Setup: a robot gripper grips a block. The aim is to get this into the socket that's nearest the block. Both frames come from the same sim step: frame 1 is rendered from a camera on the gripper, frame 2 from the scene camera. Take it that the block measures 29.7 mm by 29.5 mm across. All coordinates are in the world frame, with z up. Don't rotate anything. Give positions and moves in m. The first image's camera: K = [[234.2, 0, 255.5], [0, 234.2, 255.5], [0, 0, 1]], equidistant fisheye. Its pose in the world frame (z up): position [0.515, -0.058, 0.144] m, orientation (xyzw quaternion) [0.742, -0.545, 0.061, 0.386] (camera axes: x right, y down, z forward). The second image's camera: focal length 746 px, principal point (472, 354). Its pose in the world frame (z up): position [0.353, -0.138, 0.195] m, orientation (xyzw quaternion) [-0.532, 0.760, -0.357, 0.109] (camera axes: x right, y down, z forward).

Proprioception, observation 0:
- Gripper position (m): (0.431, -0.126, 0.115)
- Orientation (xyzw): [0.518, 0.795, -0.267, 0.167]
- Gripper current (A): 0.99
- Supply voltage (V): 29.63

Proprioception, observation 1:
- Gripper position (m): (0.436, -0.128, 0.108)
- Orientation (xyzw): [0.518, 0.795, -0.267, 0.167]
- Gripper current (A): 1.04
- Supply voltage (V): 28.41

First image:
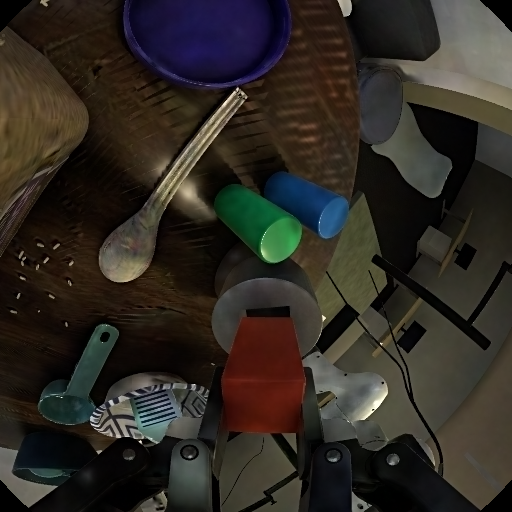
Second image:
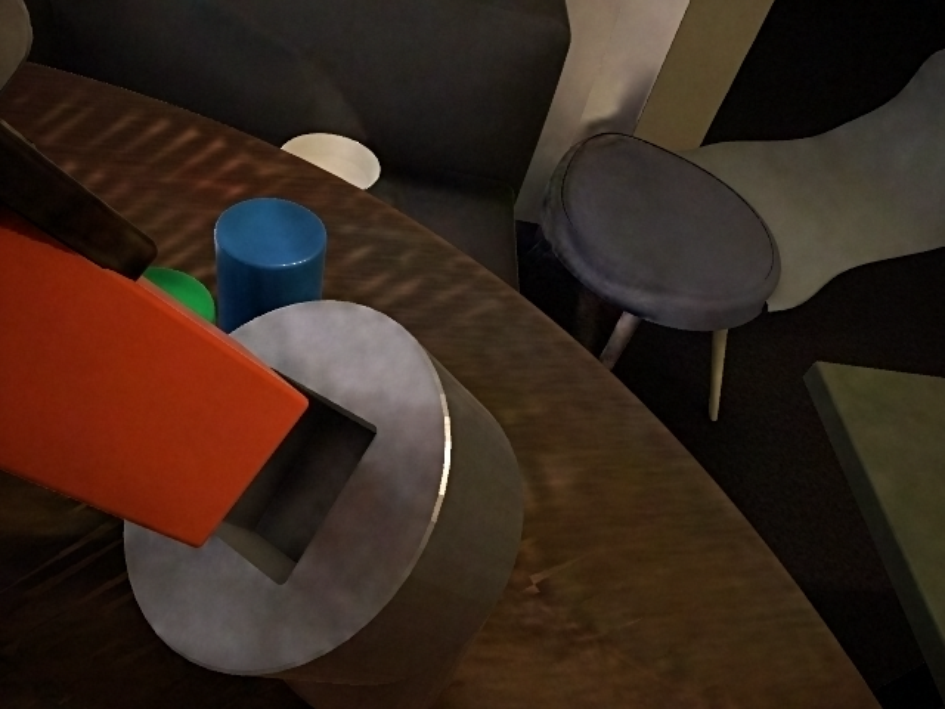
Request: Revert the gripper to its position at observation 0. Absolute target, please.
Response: (0.431, -0.126, 0.115)
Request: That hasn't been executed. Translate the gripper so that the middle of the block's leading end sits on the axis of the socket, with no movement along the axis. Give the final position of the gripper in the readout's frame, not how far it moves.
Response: (0.434, -0.129, 0.108)
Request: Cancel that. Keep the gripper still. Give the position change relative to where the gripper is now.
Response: (0.000, 0.000, 0.000)
